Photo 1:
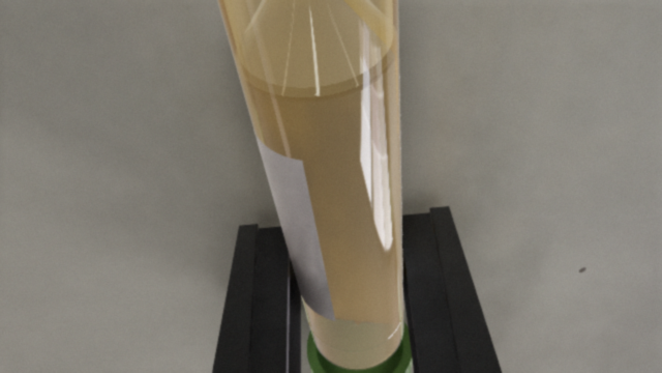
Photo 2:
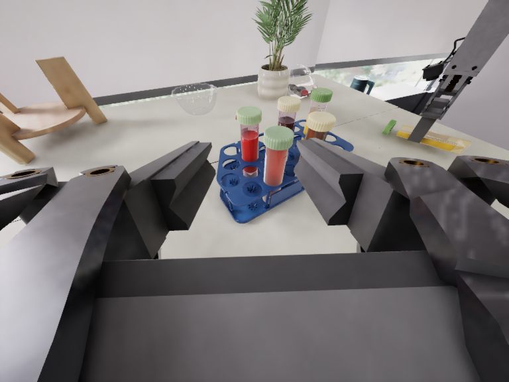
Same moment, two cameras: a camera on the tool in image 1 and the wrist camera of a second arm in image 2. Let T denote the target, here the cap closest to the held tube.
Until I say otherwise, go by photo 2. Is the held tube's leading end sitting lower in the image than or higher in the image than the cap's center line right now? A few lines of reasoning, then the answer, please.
Leading end at [399, 129], cap at [391, 128]
Gap along the axis ≈ 15.8 mm
Pushed straight in, it lands at [392, 127]
Its miss has a component of 1.3 px up in the image
Scale that way ≈ 0.52 px/mm
Offset = 1.3 / 0.52 = 2.5 mm
So: higher

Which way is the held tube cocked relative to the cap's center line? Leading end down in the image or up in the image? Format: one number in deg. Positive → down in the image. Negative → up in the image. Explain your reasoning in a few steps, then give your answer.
Leading end at [399, 129]
50 mm back along its center line: [425, 136]
If it were straight, that would be at [424, 138]
The difference has a component of 2.3 px up in the image
At about 0.58 px/mm, that's 2.3 / 0.58 = 4.0 mm
Its rear end leans asin(4.0 / 50) = 5° that way, so its leading end points down in the image
So: 5

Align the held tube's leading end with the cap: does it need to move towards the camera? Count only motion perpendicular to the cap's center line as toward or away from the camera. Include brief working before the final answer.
Photo 2: leading end at [399, 129], cap at [391, 128]
Photo 1: leading end at [357, 326], cap at [359, 344]
Let g be the gap along the axis, d the offset away from photo 2's camera, and s the offset downward in photo 2
s ≈ -2.5 mm
In photo 2 it looks 15.7 mm out along the axis: 1.0 g + 0.07 d = 15.7
In photo 1 it looks 0.1 mm across the axis (right is positive): -0.92 d + 0.4 s = 0.1
Solving: g = 15.8 mm, d = -1.2 mm
So: no

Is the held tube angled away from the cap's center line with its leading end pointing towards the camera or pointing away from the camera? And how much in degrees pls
away, 1 degree
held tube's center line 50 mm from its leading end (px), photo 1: [342, 225]
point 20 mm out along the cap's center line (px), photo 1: [355, 310]
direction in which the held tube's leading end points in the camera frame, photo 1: [0.11, 0.65, 0.75]
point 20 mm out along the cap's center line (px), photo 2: [400, 131]
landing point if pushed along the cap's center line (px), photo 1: [360, 352]
